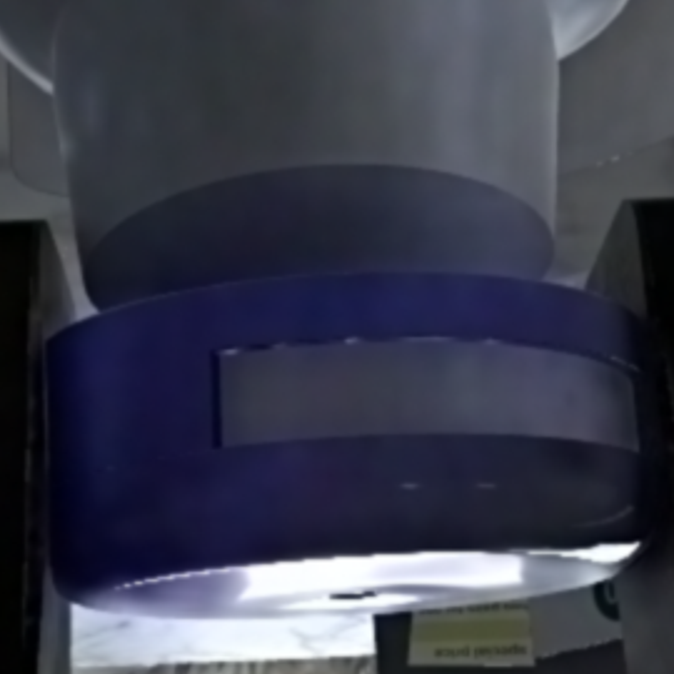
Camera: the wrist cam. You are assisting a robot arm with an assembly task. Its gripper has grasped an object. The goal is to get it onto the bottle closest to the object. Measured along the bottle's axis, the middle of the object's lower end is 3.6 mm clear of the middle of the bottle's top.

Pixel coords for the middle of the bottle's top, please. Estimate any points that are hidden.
(321, 275)
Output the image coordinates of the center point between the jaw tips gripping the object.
(332, 244)
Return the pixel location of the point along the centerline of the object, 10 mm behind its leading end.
(349, 506)
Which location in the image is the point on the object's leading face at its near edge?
(335, 270)
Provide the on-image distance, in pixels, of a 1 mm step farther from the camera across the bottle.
6.4
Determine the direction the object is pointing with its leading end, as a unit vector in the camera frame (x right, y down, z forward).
[-0.06, -0.94, 0.33]
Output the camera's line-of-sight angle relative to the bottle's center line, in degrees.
65
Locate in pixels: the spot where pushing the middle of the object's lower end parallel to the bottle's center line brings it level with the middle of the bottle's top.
(338, 304)
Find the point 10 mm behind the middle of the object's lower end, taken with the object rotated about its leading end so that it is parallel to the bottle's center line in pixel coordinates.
(353, 500)
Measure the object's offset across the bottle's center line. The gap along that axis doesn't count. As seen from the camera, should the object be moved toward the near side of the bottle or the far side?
near
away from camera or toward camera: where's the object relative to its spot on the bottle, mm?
away from camera, 5 mm
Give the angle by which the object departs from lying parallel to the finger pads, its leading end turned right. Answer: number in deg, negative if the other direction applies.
1
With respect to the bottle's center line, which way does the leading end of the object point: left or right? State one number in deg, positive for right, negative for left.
2
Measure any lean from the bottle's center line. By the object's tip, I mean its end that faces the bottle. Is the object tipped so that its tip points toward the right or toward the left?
Its tip points toward the right.
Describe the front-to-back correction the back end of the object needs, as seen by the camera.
Leaning toward the camera
